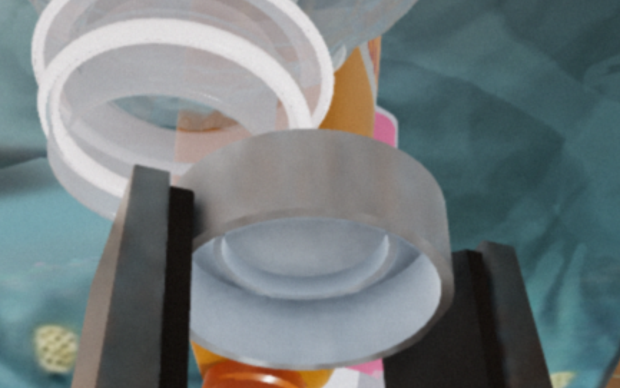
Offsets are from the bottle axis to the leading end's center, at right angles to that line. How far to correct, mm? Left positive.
17.7 mm
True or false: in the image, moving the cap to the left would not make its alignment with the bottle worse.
True
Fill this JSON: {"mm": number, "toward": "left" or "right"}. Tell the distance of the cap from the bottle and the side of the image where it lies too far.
{"mm": 17.7, "toward": "right"}
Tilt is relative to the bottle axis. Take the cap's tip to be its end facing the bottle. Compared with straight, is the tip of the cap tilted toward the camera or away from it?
The tip is tilted 2° away from the camera.
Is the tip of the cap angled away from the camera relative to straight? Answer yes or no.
yes
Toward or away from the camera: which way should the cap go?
Toward the camera
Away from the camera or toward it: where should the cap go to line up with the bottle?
Toward it
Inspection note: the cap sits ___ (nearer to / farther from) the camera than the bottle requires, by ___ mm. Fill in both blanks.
Farther from, 1.9 mm
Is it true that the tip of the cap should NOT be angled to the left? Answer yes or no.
yes
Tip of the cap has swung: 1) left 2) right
1
